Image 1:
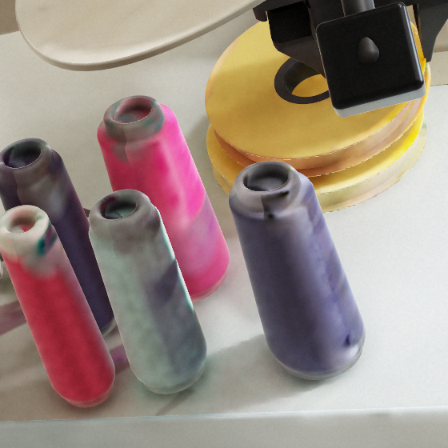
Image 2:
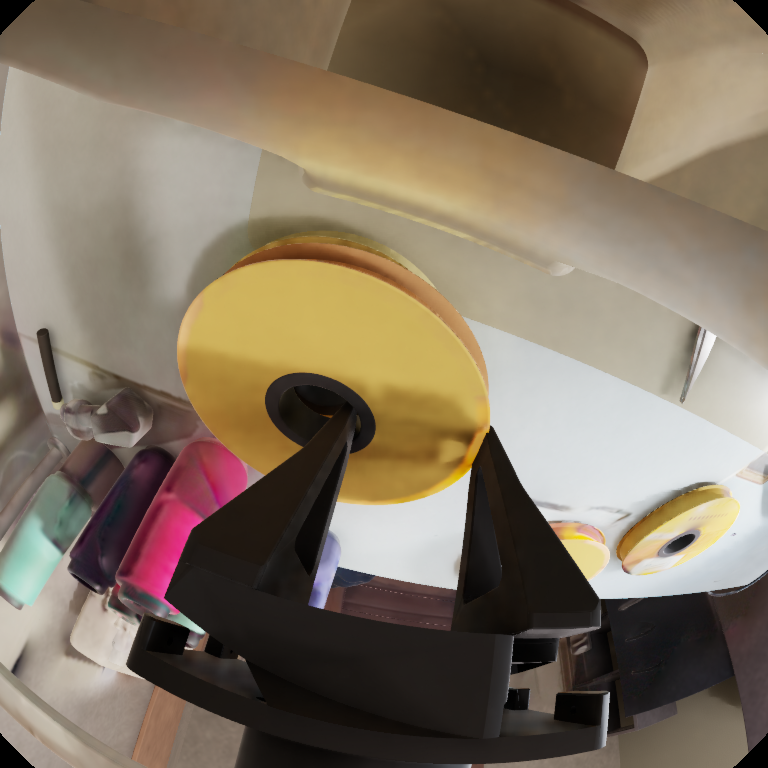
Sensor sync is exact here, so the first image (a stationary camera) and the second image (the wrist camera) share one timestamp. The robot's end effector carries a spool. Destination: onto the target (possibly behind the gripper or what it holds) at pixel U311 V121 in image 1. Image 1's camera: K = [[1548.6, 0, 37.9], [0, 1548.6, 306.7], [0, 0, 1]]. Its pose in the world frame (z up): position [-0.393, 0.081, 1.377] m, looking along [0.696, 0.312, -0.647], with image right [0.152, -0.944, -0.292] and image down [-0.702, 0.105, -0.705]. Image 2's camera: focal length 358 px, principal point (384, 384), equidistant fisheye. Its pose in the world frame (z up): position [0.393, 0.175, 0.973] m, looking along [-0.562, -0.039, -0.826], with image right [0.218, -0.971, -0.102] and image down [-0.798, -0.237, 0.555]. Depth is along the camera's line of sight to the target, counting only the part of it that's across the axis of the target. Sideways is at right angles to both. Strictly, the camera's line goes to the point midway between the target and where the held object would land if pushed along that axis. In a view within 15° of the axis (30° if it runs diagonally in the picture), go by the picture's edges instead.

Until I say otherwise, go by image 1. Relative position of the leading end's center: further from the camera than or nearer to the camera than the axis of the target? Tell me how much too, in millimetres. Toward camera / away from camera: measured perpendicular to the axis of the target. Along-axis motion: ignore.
Further, 3.5 mm

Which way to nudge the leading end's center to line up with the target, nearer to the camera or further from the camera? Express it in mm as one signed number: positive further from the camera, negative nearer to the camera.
-3.5

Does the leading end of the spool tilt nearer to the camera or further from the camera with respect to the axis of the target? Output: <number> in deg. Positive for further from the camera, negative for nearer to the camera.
+7

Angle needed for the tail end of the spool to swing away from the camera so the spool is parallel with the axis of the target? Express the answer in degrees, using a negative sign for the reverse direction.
+7

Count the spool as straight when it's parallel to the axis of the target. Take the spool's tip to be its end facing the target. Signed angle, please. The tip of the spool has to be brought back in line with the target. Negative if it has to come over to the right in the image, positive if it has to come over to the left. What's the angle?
4°

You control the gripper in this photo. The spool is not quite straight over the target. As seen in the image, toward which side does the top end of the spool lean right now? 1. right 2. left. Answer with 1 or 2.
2

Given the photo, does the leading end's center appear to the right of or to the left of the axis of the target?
Right
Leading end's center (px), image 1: (319, 95)
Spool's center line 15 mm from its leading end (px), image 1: (312, 76)
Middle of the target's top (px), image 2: (322, 377)
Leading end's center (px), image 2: (330, 390)
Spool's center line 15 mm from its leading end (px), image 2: (319, 418)
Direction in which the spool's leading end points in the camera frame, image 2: [0.18, -0.65, 0.74]
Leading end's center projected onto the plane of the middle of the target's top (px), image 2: (337, 372)
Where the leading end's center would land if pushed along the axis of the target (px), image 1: (323, 115)
